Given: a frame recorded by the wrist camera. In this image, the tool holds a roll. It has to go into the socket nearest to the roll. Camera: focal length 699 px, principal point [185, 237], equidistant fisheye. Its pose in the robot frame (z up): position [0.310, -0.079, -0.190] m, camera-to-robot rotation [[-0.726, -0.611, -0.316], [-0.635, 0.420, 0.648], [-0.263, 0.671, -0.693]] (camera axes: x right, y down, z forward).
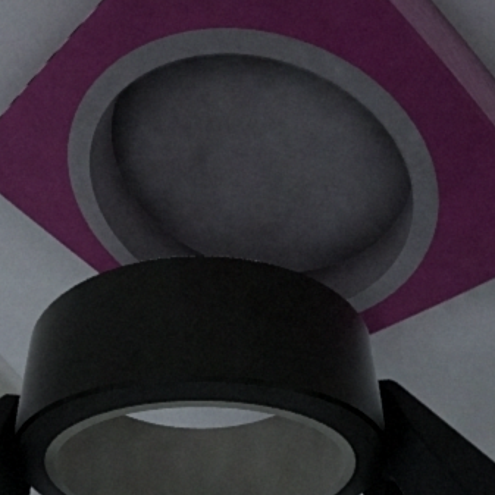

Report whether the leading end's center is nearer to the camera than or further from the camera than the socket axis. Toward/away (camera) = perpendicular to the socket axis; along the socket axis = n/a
further
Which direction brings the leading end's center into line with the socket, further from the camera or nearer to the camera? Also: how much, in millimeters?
nearer, 12 mm
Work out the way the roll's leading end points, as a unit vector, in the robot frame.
[0.21, 0.13, -0.97]
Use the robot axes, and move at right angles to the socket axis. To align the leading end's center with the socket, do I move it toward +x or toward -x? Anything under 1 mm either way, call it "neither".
+x
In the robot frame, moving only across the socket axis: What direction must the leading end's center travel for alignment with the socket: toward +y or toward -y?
-y
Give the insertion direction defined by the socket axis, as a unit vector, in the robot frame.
[0.00, 0.00, -1.00]
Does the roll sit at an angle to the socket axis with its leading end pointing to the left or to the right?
left
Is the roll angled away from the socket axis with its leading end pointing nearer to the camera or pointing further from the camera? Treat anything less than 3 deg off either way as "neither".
neither
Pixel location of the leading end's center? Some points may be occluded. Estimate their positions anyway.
[200, 367]
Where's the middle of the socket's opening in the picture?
[245, 201]
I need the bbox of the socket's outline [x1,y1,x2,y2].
[89, 53, 412, 313]
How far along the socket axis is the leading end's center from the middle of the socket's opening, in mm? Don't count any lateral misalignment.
25 mm
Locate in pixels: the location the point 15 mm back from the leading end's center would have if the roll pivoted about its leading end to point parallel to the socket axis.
[173, 452]
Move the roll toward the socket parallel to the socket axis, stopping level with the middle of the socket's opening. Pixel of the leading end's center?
[235, 254]
